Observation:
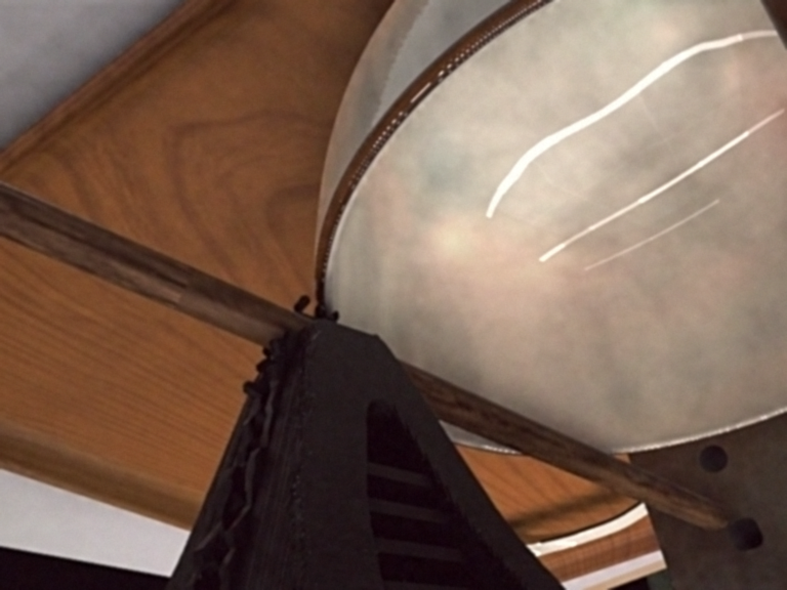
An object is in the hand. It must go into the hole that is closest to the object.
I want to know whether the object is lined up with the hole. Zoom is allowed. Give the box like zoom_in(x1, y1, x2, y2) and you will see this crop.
zoom_in(637, 440, 787, 590)
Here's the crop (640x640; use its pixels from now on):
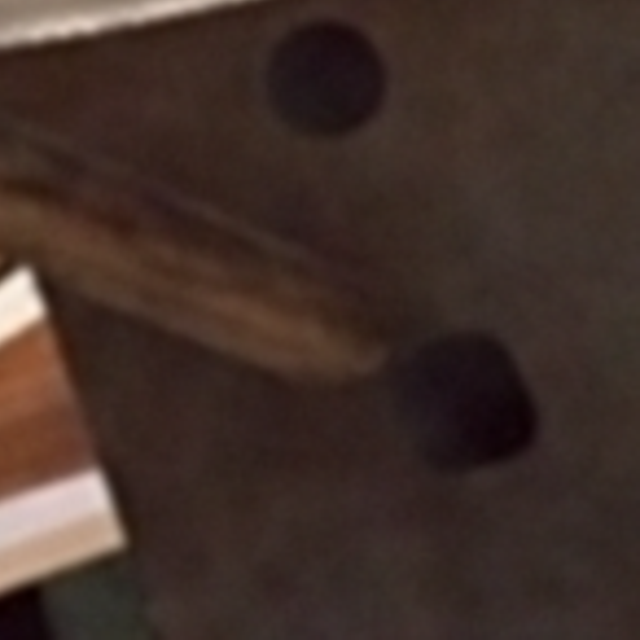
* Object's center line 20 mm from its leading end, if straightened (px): (201, 255)
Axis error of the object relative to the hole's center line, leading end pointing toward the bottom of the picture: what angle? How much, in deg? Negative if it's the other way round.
-3
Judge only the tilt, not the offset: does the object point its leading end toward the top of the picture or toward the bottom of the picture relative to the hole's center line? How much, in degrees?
3° up
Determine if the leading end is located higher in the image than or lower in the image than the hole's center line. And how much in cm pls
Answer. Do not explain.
0.0 cm
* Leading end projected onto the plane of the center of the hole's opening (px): (386, 359)
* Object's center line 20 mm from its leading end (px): (180, 264)
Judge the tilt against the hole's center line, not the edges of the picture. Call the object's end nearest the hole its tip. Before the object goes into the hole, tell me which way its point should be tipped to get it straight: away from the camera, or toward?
Away
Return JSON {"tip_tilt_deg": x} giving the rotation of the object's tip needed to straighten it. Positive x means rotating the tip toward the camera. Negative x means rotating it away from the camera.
{"tip_tilt_deg": -2}
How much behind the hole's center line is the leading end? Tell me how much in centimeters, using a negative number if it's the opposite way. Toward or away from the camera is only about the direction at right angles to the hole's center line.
0.5
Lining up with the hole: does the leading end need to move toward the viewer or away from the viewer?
Toward
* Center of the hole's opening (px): (461, 401)
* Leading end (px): (338, 332)
